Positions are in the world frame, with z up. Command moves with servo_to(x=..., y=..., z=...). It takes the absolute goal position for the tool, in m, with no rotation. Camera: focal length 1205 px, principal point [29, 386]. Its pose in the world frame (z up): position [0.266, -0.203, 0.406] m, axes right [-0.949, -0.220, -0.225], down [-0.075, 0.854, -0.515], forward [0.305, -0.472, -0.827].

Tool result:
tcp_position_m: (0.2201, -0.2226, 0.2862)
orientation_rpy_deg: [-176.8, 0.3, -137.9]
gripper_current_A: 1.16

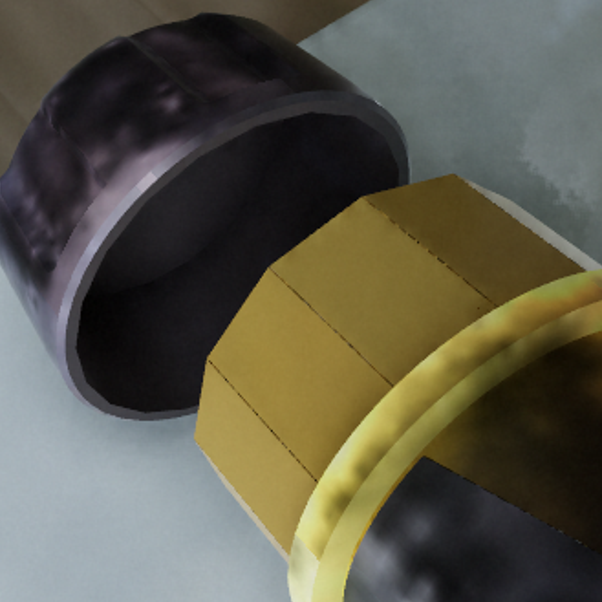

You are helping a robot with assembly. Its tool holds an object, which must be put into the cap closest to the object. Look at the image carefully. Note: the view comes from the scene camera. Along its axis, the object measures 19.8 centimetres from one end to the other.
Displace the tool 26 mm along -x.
servo_to(x=0.1941, y=-0.2226, z=0.2862)
